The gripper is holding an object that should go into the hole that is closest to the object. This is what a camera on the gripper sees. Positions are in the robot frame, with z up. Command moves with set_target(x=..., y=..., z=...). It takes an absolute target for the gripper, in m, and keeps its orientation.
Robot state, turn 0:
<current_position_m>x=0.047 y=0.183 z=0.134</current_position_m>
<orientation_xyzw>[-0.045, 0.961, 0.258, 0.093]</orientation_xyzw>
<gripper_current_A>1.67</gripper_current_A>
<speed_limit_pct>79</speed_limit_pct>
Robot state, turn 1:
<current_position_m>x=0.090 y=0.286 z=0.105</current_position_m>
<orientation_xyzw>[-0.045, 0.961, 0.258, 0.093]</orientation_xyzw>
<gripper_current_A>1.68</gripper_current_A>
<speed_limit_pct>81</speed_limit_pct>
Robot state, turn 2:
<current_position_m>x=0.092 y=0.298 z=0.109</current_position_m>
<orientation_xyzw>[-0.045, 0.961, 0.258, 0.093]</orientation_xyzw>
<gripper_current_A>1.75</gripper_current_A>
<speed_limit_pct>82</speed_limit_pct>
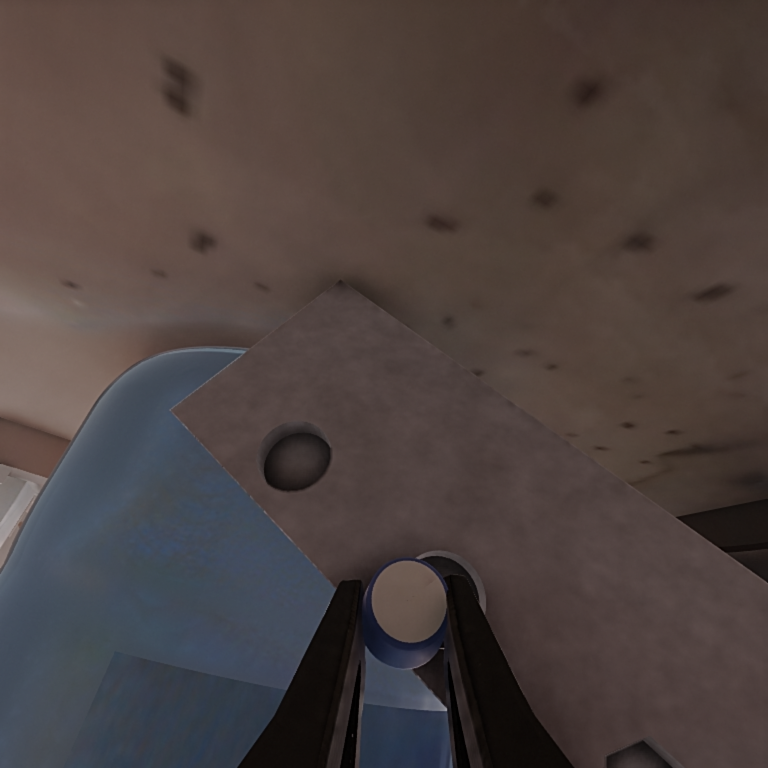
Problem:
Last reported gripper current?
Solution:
1.75 A
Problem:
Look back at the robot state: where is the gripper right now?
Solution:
x=0.092 y=0.298 z=0.109
